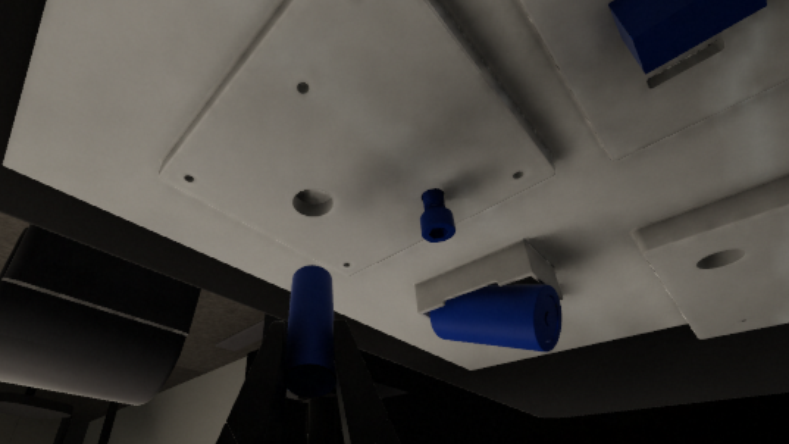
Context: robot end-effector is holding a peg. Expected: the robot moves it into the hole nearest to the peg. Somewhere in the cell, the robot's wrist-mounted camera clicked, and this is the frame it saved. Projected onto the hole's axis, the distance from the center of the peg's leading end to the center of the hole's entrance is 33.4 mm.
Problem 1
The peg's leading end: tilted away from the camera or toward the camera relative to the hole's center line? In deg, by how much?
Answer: Away, 22°
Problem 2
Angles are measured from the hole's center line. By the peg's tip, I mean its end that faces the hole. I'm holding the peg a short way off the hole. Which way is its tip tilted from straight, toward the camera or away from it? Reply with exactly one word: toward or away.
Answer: away
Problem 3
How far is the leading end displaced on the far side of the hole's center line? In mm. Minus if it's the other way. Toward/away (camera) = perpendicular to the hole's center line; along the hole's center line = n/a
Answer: 8
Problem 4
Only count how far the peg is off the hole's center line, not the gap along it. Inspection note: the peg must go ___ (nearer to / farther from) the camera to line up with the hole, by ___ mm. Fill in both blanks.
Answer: Nearer to, 8 mm
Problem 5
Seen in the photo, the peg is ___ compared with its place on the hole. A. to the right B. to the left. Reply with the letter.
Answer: A
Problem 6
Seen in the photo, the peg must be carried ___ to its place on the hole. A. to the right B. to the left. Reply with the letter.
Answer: B
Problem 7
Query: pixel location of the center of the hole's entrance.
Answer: [313, 203]
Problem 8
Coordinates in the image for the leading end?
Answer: [312, 280]
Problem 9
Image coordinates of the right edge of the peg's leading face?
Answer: [332, 281]
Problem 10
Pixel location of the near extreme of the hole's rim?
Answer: [313, 189]
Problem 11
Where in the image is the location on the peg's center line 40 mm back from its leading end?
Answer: [310, 359]
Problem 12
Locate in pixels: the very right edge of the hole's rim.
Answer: [333, 204]
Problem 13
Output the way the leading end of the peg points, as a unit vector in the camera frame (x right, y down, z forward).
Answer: [0.00, -0.62, 0.79]
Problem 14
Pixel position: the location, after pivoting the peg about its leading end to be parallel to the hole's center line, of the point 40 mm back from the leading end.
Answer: [307, 380]
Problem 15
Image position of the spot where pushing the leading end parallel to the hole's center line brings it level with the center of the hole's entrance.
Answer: [315, 215]
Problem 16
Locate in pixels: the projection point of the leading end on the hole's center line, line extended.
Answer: [309, 270]
